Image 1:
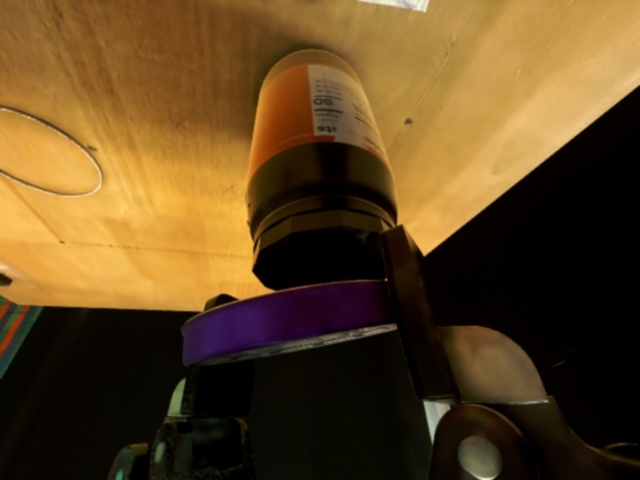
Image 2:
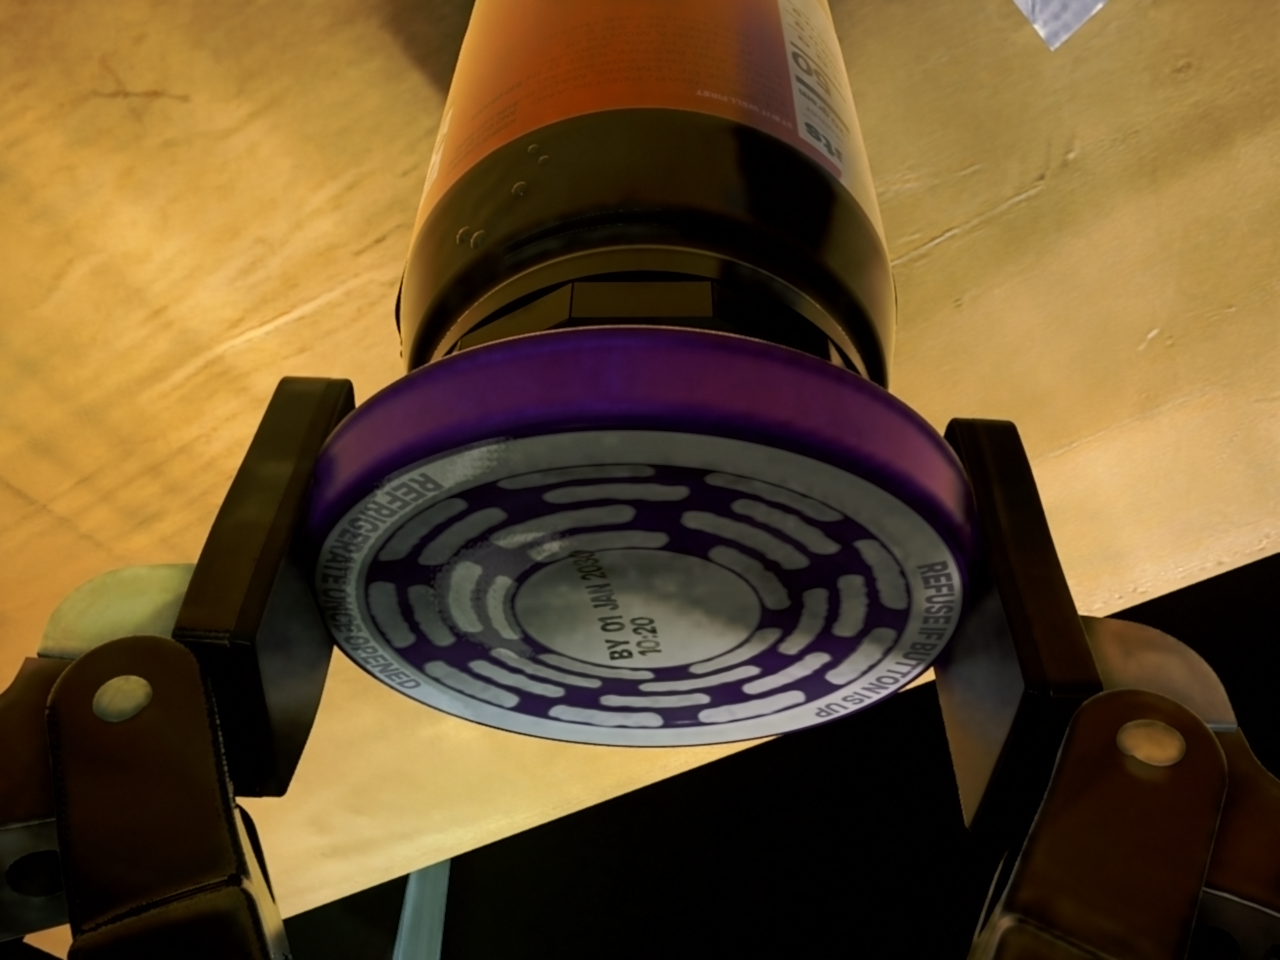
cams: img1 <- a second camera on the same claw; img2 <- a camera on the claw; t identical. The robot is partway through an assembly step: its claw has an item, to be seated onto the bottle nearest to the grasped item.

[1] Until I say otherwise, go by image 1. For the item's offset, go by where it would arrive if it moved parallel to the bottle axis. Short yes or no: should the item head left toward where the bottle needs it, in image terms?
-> No
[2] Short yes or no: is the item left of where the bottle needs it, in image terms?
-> Yes
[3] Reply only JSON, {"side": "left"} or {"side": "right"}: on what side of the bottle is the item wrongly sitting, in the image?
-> {"side": "left"}
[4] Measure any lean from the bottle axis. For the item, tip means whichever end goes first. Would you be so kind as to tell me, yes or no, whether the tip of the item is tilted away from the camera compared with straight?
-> No
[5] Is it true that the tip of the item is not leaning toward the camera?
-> No
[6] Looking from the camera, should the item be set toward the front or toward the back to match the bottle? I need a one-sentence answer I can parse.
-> It should be set toward the back.
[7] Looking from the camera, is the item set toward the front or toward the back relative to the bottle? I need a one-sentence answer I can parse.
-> It is set toward the front.
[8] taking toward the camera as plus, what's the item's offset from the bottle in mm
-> +12.3 mm
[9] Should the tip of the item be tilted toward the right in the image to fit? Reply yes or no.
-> yes
